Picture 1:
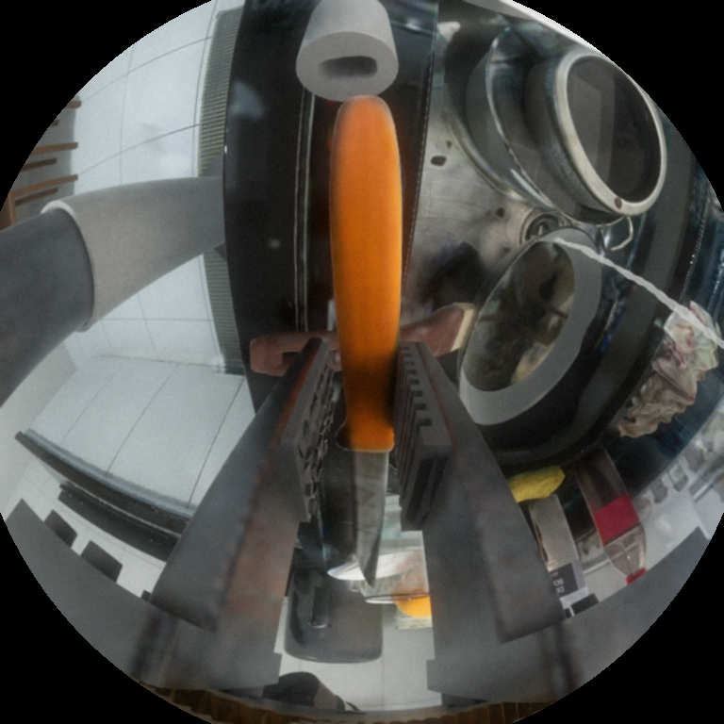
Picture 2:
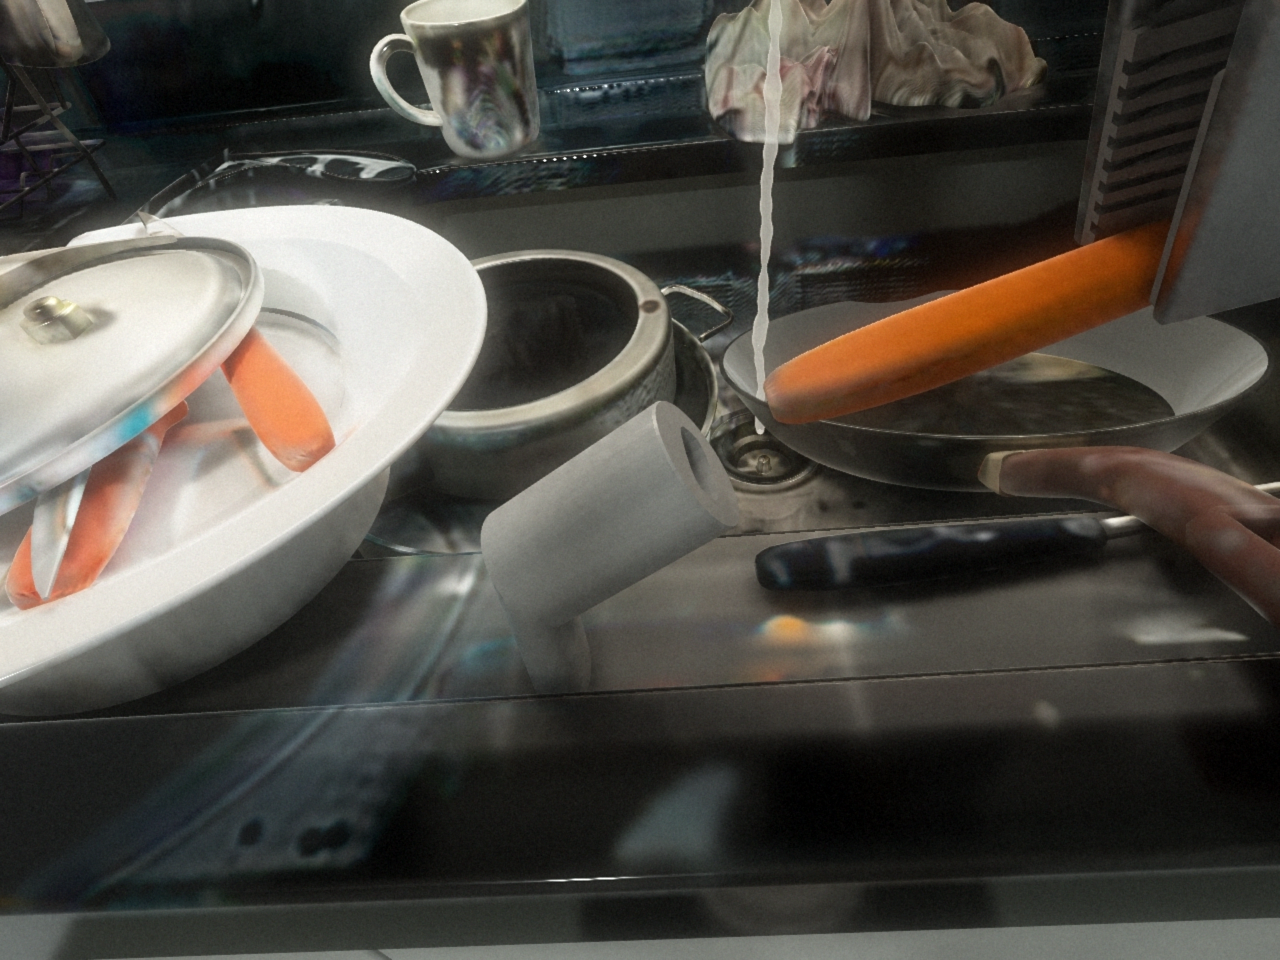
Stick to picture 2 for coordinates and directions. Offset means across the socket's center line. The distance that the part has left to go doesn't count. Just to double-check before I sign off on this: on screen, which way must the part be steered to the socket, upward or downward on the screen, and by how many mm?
Downward, 3 mm
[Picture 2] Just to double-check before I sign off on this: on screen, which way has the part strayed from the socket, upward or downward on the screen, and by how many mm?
Upward, 3 mm
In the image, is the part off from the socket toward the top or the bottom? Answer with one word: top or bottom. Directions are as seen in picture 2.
top
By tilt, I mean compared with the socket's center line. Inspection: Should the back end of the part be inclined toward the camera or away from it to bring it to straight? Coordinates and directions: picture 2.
The back end should be inclined 11° toward the camera.
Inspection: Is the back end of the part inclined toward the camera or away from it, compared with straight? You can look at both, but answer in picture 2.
The back end is inclined 11° away from the camera.
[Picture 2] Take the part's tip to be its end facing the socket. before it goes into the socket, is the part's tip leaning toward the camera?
yes
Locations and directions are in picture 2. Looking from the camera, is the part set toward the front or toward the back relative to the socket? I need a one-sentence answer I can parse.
It is set toward the back.
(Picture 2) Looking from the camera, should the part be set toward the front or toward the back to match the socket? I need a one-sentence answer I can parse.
It should be set toward the front.
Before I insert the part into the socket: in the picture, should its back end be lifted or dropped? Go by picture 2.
Lifted
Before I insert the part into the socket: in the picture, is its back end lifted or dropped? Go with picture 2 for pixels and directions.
Dropped
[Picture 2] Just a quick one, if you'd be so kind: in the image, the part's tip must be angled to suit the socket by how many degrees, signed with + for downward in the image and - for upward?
+12°
